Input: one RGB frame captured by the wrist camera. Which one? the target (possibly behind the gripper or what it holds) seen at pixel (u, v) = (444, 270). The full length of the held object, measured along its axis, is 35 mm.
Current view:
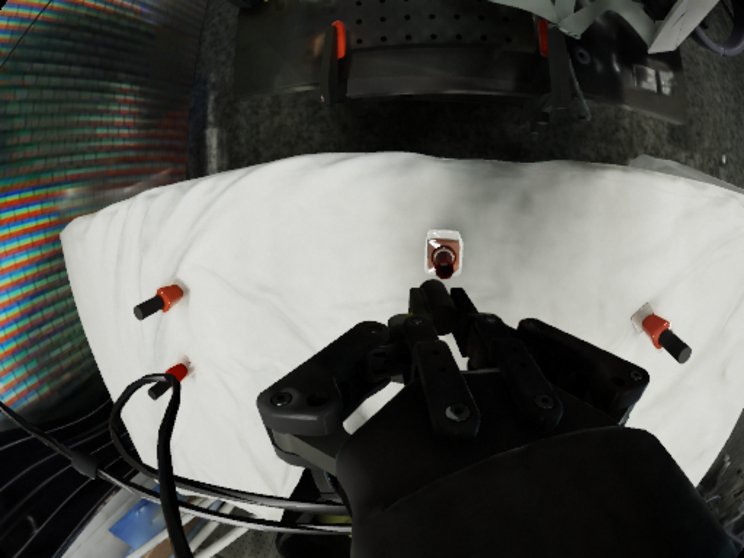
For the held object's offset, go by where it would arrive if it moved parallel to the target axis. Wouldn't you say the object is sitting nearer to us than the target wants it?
No
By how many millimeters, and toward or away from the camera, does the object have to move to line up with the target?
8.0 mm toward the camera.
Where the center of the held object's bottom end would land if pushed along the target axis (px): (432, 282)
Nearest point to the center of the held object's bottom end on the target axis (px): (444, 279)
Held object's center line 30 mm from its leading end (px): (441, 316)
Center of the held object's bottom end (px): (431, 292)
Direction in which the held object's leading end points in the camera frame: [0.01, -0.36, 0.93]
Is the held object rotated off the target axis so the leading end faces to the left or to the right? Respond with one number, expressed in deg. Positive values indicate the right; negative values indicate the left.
-11
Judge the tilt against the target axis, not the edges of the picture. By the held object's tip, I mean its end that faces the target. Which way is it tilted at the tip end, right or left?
left
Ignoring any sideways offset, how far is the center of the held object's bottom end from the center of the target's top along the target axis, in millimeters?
Can't tell exactly from this far: about 5 to 26 mm. A closer look would help.
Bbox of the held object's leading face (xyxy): [417, 278, 445, 305]
